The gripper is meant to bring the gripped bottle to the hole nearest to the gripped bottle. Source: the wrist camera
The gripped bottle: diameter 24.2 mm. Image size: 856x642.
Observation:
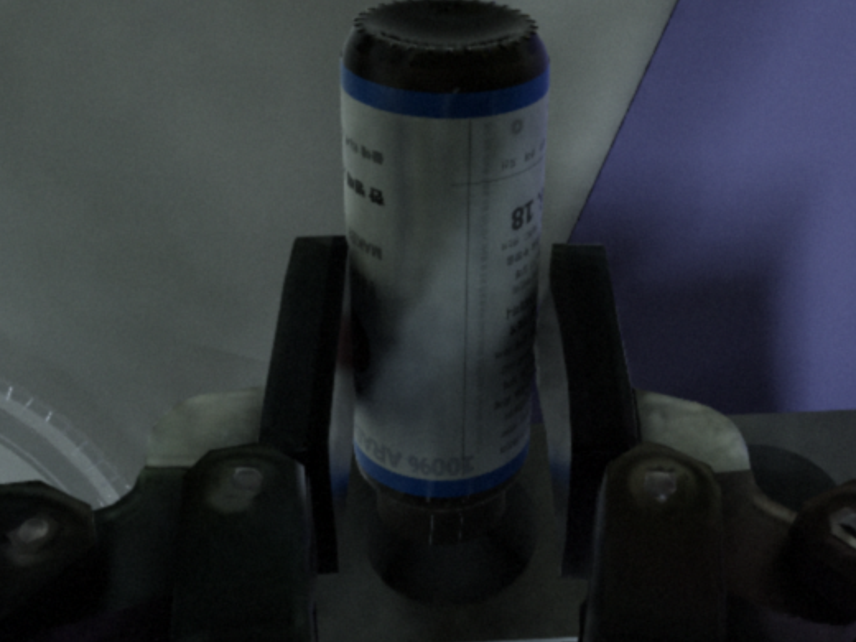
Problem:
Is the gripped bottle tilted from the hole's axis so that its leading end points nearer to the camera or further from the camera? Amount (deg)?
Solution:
nearer, 15 degrees

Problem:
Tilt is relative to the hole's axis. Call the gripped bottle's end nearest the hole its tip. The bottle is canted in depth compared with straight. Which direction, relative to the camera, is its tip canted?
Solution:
Toward the camera
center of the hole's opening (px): (451,528)
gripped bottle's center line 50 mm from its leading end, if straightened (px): (417,244)
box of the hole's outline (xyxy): [363, 458, 538, 605]
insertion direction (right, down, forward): [0.01, 0.70, 0.71]

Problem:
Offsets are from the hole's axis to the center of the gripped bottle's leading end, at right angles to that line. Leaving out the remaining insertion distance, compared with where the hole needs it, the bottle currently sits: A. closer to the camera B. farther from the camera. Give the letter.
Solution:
B

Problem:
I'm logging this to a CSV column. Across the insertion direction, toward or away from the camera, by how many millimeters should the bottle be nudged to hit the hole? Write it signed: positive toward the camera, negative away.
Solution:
2.6
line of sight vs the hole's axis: 34 degrees

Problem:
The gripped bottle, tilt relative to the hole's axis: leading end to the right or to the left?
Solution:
left

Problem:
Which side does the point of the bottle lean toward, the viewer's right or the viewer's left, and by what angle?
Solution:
The viewer's left, 4°
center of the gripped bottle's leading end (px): (441,502)
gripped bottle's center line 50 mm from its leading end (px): (444,183)
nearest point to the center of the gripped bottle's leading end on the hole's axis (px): (450,516)
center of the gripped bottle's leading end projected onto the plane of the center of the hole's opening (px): (442,513)
